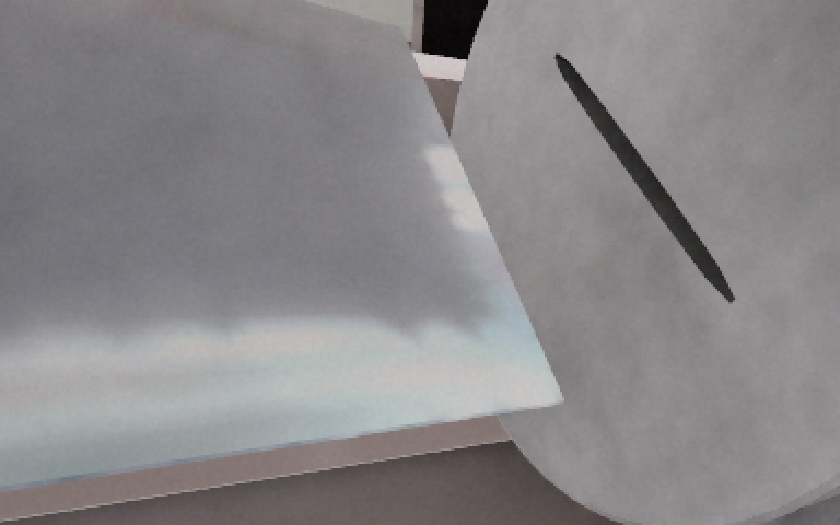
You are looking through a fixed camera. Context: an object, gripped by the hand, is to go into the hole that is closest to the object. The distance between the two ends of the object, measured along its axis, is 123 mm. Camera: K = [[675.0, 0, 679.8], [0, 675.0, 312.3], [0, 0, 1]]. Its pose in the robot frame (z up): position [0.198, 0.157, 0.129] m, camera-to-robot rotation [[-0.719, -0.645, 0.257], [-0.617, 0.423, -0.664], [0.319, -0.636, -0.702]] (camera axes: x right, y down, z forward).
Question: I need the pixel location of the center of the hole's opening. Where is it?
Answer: [633, 162]

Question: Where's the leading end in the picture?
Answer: [470, 189]

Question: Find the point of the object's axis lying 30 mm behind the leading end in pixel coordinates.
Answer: [46, 142]

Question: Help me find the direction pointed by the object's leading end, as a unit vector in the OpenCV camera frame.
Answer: [0.69, -0.03, 0.72]

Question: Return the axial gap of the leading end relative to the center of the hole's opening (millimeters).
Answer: 26.1 mm

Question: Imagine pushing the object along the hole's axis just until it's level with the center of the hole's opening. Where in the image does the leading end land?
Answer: [654, 222]

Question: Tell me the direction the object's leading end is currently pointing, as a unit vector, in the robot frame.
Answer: [-0.29, -0.92, -0.27]

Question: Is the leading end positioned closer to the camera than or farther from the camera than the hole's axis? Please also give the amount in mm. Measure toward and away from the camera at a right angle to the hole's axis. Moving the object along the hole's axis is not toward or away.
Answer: closer, 5.9 mm

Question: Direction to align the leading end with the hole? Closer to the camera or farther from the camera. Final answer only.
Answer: farther

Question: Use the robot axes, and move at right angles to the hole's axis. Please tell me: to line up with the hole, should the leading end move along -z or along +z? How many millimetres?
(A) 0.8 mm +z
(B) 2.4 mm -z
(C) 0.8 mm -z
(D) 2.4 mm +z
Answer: D

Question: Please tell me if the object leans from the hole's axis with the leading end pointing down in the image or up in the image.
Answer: up

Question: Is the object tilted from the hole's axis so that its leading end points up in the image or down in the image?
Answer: up

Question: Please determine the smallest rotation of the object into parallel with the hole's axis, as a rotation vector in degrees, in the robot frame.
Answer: [4, -1, 0]

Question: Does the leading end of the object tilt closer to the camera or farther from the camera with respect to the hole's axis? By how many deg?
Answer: closer, 1.9°

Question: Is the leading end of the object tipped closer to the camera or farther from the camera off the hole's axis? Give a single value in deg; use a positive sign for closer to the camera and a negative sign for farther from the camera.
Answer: 1.9

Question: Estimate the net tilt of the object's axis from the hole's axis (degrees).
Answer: 4.0°
